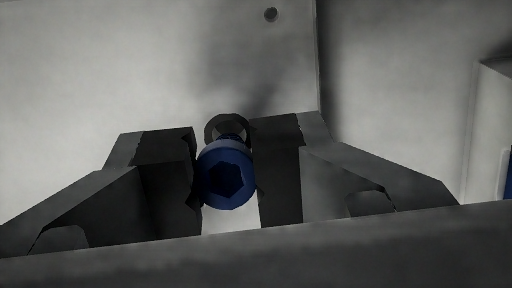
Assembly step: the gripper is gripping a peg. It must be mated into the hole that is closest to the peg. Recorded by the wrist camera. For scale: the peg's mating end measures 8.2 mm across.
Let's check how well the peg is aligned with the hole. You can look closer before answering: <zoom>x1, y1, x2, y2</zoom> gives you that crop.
<zoom>160, 90, 350, 280</zoom>
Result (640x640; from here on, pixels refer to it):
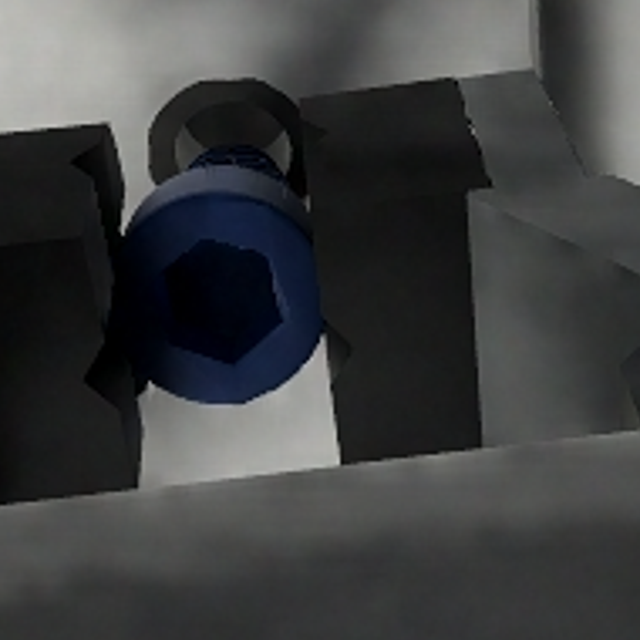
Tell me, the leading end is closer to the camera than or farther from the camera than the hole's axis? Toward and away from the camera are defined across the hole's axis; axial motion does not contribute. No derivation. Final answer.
farther
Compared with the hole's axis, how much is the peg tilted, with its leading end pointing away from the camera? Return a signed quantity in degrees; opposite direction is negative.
13.2
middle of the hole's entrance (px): [232, 155]
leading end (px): [234, 195]
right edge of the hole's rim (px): [291, 158]
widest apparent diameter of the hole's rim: 117 px
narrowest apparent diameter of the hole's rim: 106 px
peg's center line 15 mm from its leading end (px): [226, 243]
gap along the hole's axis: 1.8 mm
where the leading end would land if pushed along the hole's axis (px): [234, 185]
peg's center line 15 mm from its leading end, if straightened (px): [230, 292]
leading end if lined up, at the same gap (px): [232, 165]
